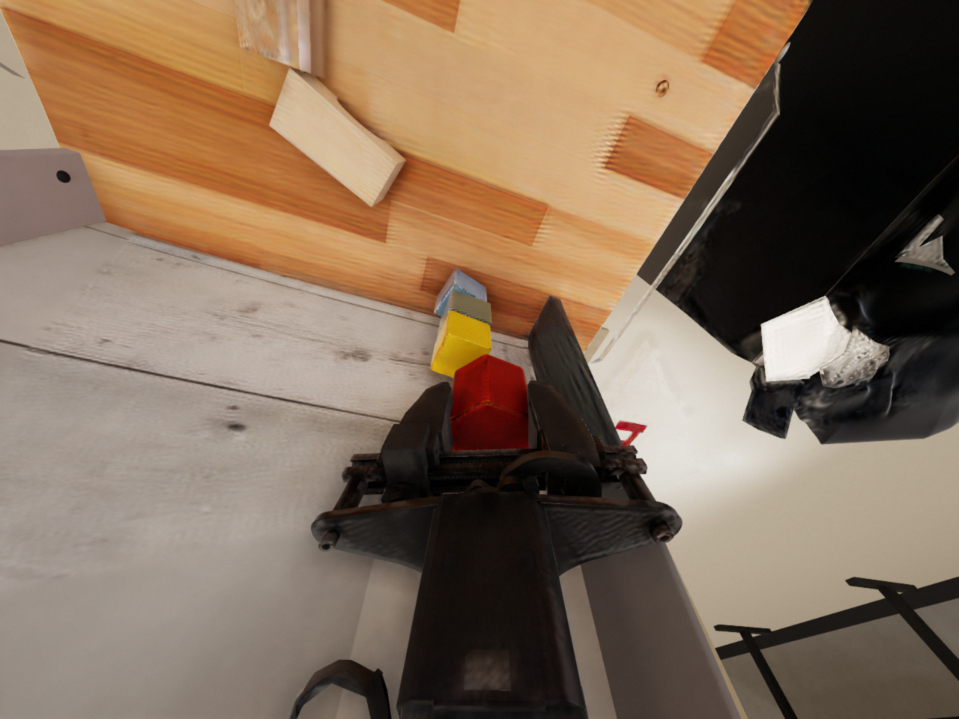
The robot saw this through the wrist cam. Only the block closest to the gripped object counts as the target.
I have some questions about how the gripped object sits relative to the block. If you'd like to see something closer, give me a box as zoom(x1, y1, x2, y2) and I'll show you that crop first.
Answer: zoom(390, 310, 580, 500)
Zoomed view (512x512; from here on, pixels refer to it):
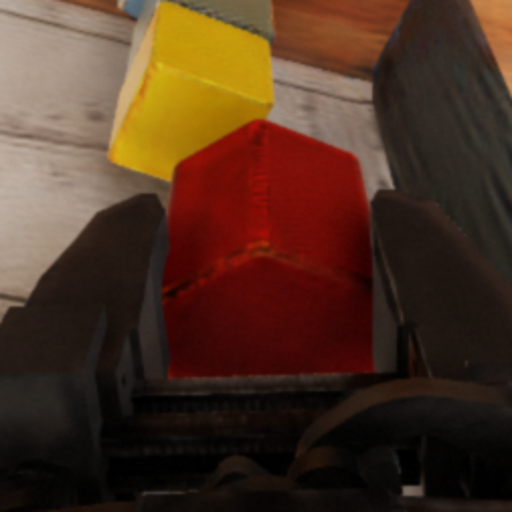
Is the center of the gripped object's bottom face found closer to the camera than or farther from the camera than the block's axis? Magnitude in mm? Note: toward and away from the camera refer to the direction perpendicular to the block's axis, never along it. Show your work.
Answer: Leading end at (268,204), block at (188,135)
Gap along the axis ≈ 17.3 mm
Pushed straight on, it lands at (265,152)
Its miss has a component of 16.7 px farther from the camera
Scale that way ≈ 3.54 px/mm
Offset = 16.7 / 3.54 = 4.7 mm
So: farther, 4.7 mm
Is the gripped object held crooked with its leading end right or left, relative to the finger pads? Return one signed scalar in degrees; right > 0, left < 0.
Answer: 0
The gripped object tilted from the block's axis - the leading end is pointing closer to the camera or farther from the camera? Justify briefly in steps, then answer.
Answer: If it were straight, the gripped object would be seen about 42° from end-on
It's seen about 36° from end-on
Its back end leans 42 - 36 = 6° closer to the camera, so its leading end points farther from the camera
So: farther
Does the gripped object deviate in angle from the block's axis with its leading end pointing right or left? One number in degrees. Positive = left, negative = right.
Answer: -2
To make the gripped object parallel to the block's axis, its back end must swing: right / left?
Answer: right
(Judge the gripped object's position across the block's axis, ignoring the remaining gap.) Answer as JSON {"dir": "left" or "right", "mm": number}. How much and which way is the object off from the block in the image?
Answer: {"dir": "right", "mm": 17.2}
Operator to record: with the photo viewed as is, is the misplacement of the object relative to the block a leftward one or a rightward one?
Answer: Rightward
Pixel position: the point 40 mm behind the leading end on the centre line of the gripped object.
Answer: (272,344)
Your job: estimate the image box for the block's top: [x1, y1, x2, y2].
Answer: [106, 63, 273, 199]
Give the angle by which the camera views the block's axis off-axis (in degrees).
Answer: 37 degrees
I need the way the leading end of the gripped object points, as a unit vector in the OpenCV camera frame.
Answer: [0.02, -0.51, 0.86]
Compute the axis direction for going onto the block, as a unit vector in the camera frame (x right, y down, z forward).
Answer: [-0.01, -0.60, 0.80]
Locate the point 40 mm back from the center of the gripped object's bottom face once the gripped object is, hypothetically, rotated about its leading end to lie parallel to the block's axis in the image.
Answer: (278,362)
